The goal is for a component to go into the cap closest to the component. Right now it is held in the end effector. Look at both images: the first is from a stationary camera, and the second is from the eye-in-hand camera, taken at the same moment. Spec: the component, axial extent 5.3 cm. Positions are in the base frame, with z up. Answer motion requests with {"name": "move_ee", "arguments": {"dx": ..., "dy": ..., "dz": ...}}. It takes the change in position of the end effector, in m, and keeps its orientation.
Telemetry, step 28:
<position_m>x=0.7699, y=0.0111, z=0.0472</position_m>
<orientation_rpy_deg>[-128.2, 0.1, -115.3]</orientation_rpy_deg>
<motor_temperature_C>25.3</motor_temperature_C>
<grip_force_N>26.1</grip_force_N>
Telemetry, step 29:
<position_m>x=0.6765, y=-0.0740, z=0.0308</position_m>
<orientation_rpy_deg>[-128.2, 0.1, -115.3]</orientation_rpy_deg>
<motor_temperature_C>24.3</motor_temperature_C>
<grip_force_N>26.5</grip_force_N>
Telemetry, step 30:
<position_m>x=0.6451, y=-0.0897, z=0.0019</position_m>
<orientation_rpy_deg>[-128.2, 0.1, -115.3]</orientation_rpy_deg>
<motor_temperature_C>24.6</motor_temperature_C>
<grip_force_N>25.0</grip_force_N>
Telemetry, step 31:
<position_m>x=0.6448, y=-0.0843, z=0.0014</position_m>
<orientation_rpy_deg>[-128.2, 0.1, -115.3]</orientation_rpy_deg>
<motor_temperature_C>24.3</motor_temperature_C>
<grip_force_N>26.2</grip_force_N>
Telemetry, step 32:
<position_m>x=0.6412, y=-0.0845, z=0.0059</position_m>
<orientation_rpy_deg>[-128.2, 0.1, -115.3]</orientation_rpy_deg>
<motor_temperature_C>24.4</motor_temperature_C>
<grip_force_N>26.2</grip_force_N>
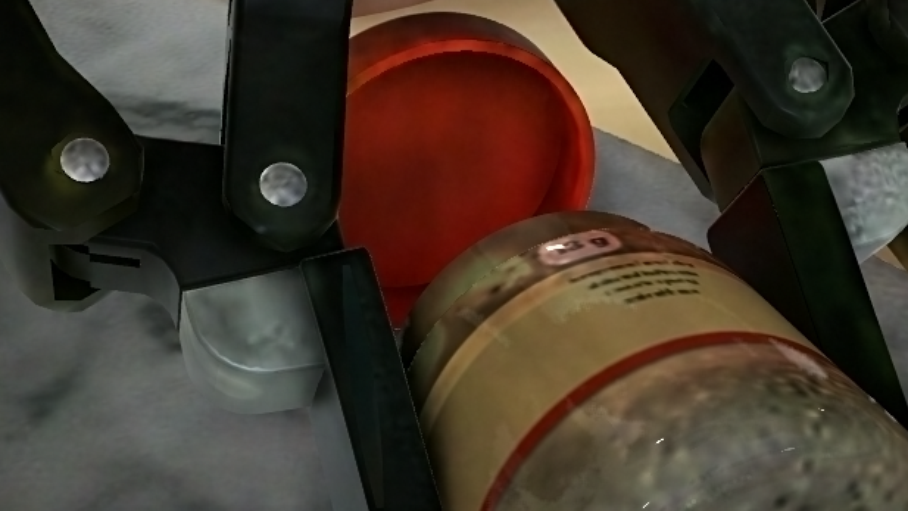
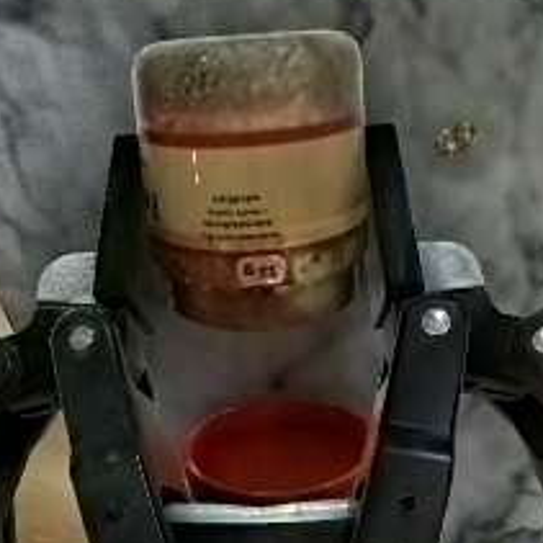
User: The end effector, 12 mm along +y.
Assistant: {"name": "move_ee", "arguments": {"dx": 0.0000, "dy": 0.0120, "dz": 0.0000}}
